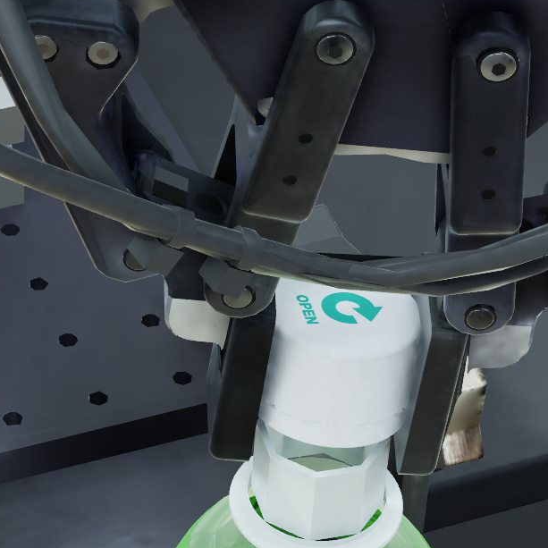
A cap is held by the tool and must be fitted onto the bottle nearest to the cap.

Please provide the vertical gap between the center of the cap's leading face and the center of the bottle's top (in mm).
8 mm
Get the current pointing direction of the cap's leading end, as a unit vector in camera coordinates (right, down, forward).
[-0.11, 0.80, 0.59]
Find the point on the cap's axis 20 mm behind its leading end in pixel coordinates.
[341, 310]
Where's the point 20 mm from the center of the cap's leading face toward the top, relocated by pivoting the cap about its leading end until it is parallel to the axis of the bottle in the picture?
[334, 319]
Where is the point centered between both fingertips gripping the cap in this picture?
[319, 431]
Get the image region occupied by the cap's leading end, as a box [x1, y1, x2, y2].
[245, 352, 407, 449]
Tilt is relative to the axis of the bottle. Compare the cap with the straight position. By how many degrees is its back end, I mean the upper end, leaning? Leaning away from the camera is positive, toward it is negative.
+8°
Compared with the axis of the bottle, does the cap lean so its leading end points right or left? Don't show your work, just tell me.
Left
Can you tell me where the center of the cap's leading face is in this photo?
[326, 400]
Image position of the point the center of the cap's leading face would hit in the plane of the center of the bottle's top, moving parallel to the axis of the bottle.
[323, 429]
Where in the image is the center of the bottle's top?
[323, 430]
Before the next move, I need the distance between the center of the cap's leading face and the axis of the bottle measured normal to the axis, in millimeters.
0 mm
